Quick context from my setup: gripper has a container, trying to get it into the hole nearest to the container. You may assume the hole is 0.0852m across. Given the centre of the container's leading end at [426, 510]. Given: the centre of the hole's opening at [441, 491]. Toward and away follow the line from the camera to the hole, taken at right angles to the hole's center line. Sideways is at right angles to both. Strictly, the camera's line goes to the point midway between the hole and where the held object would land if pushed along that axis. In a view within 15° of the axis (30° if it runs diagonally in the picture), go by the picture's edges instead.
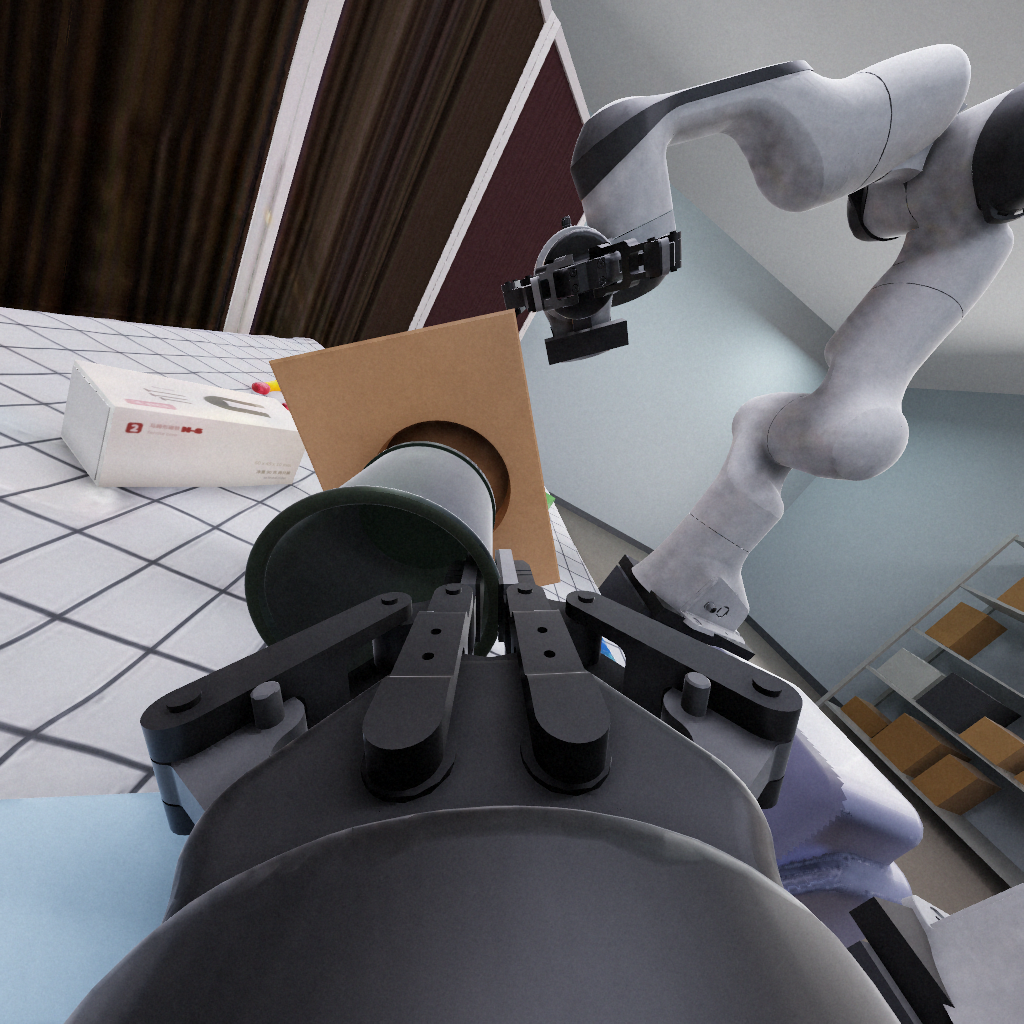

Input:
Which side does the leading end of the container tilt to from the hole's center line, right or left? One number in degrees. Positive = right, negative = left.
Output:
1
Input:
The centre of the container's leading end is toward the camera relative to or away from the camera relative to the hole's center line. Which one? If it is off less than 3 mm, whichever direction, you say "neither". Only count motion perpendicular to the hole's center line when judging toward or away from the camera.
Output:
Away
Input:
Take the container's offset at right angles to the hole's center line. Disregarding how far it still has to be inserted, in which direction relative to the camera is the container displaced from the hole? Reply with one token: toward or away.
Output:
away
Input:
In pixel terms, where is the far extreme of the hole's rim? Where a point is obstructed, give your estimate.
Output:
[420, 548]
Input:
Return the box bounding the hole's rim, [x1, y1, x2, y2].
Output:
[370, 420, 510, 552]
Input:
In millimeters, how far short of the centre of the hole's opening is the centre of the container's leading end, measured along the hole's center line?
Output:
10 mm
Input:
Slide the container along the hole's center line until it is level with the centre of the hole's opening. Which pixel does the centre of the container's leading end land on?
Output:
[428, 504]
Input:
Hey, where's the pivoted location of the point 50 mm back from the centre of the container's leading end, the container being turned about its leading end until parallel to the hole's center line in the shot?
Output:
[410, 549]
